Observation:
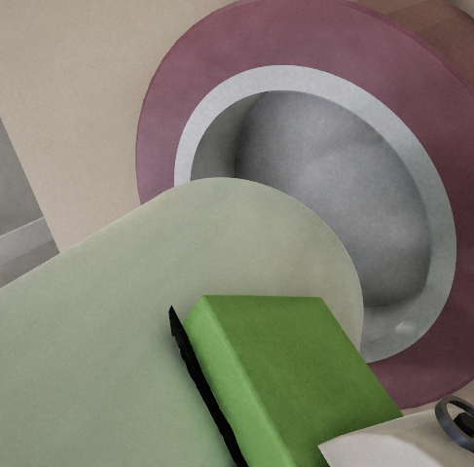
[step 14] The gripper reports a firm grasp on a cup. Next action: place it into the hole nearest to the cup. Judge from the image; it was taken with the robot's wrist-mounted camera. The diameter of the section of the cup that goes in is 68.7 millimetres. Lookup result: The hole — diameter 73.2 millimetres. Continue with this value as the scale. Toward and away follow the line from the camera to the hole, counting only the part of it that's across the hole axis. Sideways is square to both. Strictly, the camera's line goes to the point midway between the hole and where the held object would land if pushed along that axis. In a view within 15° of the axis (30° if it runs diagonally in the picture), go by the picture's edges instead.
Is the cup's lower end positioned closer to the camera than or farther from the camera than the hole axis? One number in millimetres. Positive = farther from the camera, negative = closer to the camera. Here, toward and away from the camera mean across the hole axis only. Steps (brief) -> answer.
Leading end at (237, 295), hole at (296, 227)
Gap along the axis ≈ 18.6 mm
Pushed straight in, it lands at (275, 264)
Its miss has a component of 39.5 px farther from the camera
Scale that way ≈ 2.72 px/mm
Offset = 39.5 / 2.72 = 14.5 mm
Answer: 14.5

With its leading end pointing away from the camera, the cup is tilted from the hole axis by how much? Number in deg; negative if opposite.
15

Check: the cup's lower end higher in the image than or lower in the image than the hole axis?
Lower

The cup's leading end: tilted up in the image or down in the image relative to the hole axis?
Up

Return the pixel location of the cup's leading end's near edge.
(325, 219)

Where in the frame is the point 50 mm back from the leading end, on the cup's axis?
(155, 422)

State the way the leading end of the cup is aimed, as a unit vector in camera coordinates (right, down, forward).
[0.28, -0.39, 0.88]
